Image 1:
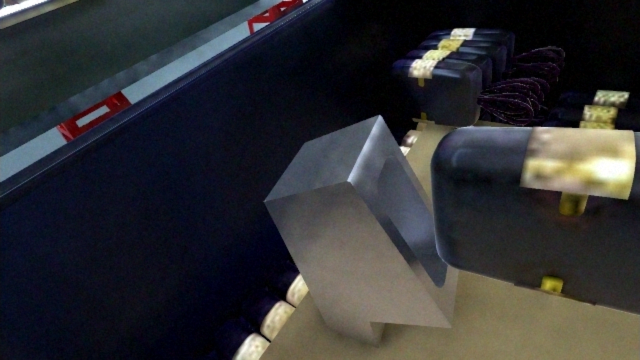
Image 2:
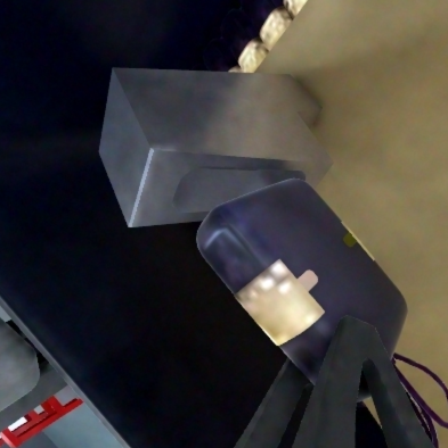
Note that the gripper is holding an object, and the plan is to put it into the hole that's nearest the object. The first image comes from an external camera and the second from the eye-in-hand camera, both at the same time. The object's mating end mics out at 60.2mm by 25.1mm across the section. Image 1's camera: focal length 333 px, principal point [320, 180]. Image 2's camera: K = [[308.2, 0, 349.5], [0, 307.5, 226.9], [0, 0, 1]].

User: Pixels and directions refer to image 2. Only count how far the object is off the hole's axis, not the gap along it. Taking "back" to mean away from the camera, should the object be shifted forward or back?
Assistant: back

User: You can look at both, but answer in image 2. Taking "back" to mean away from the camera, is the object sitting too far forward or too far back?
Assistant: too far forward

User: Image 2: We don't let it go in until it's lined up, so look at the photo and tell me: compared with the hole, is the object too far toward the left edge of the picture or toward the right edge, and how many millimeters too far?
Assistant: Toward the left edge, 1 mm

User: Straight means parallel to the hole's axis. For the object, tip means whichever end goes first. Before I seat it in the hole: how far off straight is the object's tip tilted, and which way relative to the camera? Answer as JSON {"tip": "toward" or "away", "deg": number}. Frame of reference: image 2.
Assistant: {"tip": "toward", "deg": 18}

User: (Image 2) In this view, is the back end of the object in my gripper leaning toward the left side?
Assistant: No
